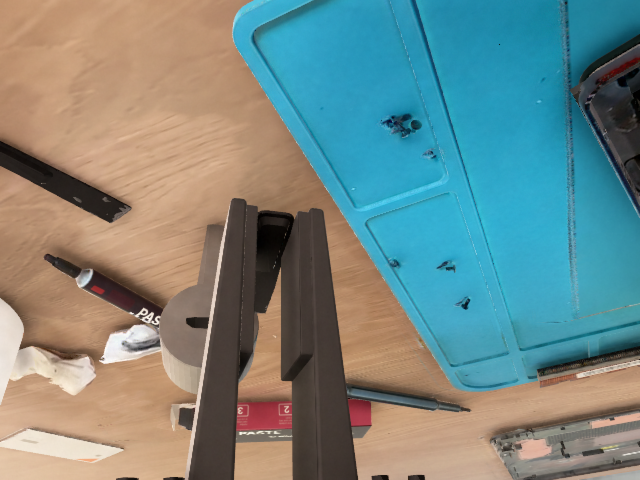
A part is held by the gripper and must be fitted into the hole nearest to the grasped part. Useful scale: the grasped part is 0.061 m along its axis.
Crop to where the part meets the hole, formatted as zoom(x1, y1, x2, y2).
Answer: zoom(170, 190, 340, 360)
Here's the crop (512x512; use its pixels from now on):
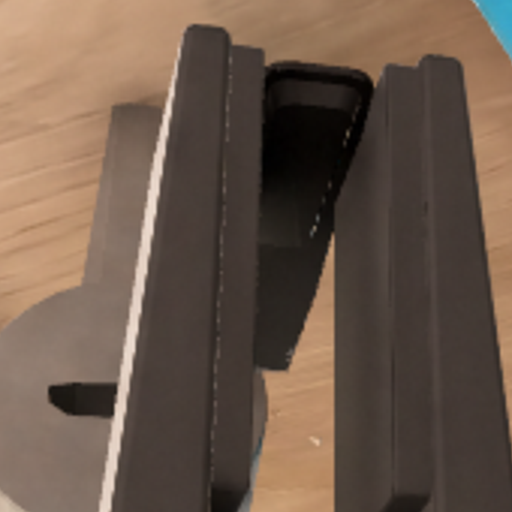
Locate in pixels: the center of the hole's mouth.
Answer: (120, 400)
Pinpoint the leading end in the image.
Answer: (223, 372)
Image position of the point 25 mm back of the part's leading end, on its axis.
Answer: (258, 271)
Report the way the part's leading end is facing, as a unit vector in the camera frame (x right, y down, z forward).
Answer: [-0.27, 0.55, 0.79]
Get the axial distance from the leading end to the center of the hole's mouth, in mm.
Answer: 13.3
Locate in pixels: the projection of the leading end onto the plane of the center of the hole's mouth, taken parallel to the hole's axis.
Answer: (216, 425)
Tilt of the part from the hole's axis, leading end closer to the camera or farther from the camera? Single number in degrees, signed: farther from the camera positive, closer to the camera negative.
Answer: 4
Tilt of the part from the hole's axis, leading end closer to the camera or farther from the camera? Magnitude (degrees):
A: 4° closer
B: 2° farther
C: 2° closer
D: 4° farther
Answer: D
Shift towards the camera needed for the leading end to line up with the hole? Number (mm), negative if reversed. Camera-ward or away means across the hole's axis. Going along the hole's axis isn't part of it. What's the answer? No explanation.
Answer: -2.7
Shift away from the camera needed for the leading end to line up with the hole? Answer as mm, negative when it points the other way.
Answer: 2.7
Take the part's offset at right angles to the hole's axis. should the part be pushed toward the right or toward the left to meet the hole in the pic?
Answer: toward the left
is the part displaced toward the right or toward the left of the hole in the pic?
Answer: toward the right
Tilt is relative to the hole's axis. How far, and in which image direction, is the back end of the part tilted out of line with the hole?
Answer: 5° to the right
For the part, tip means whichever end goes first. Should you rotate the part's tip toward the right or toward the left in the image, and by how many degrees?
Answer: Toward the right, 5°
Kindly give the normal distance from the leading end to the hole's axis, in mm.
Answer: 12.6
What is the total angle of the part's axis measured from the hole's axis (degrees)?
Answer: 6
